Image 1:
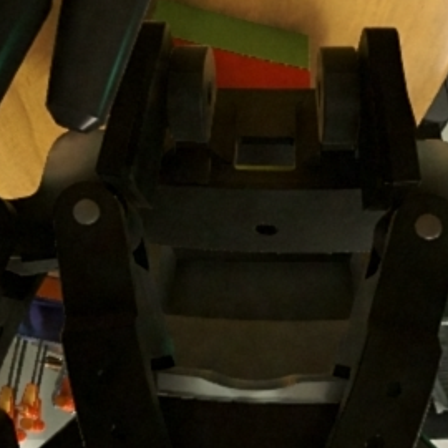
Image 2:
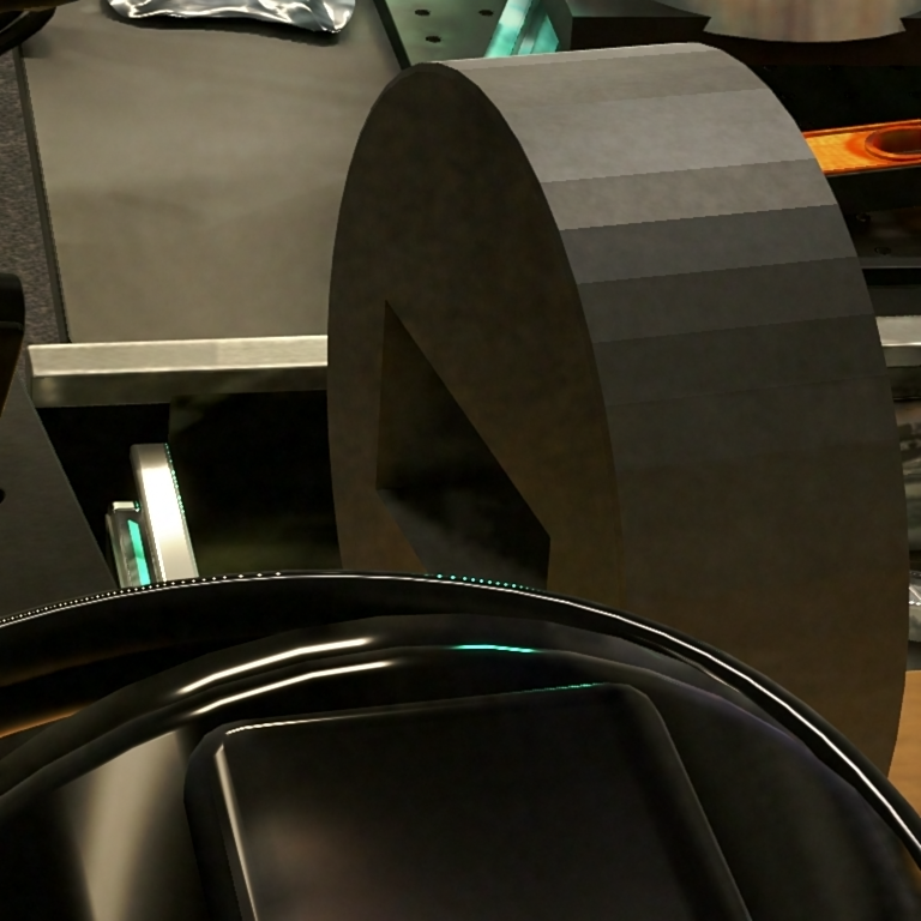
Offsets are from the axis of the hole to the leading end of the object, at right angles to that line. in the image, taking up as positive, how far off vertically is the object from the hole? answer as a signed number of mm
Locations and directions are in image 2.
-2.4 mm
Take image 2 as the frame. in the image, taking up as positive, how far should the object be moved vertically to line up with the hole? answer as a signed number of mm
+2.4 mm
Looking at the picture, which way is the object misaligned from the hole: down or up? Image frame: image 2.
Down
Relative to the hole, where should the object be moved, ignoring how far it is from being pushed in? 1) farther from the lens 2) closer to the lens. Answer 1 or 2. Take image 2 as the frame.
2
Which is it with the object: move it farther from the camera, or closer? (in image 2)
Move it closer to the camera, 5.3 mm.
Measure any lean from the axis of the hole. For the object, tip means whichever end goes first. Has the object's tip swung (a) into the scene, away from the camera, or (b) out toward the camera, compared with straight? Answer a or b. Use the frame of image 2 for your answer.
b
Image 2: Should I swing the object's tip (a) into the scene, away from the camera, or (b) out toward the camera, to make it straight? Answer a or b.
a
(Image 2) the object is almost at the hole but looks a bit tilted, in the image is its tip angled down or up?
its tip is angled up.
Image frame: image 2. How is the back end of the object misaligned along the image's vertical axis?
Tilted down
